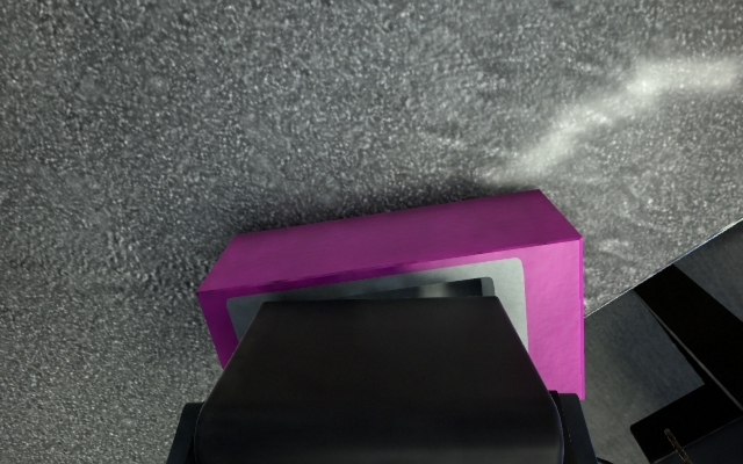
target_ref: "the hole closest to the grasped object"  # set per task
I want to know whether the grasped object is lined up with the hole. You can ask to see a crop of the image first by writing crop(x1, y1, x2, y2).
crop(90, 44, 510, 464)
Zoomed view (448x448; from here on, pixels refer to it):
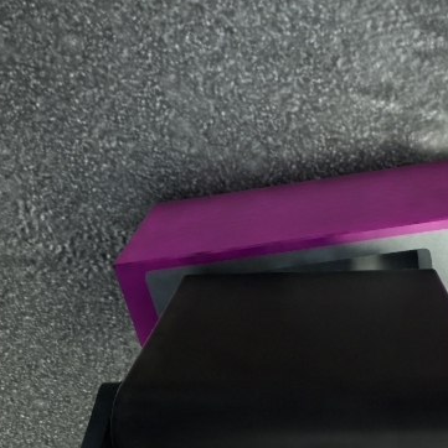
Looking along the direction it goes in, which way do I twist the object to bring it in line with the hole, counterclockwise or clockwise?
Twist it 7° counterclockwise.
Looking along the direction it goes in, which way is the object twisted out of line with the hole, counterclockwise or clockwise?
It's twisted 7° clockwise out of line.
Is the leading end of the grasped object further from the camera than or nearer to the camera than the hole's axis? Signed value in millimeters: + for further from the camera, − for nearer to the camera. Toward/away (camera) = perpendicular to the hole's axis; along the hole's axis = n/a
+0.8
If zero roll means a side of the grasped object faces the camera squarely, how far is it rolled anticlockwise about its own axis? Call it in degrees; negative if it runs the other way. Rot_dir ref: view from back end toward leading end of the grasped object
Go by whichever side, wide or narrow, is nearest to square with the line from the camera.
+3
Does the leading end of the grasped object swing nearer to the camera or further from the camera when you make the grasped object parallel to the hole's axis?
nearer
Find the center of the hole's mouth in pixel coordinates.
x=312, y=324
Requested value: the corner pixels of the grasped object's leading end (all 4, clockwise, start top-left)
x=183, y=273, x=438, y=267, x=434, y=392, x=196, y=395
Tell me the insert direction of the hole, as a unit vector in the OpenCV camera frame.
[0.02, -0.39, 0.92]
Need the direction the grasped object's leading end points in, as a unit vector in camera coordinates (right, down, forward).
[0.03, -0.27, 0.96]
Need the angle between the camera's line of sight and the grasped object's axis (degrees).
30°
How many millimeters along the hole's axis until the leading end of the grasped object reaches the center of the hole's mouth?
3.6 mm
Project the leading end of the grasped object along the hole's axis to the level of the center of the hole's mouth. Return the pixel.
x=311, y=326
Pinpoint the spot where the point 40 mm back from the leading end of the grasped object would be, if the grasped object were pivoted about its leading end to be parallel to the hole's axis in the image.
x=311, y=446
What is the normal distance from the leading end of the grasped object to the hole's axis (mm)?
0.9 mm
